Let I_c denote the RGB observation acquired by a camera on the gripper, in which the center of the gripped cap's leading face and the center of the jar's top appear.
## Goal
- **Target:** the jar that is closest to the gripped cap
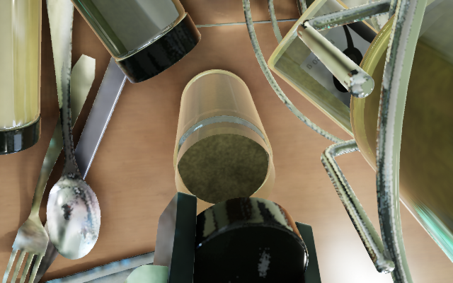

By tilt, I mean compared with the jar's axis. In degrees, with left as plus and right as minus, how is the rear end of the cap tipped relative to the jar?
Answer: -6°
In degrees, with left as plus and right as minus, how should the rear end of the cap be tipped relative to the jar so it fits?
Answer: +6°
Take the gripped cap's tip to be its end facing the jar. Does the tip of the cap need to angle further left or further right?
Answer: Further right
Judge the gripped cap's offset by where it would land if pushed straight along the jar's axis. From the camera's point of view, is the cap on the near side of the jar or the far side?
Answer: The far side.
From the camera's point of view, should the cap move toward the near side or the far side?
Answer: Toward the near side.
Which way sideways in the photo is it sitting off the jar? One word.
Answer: right
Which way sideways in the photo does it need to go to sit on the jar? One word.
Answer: left
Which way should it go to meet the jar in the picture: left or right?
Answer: Left
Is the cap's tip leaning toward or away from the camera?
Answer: It's leaning toward the camera.
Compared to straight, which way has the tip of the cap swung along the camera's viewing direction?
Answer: Toward the camera
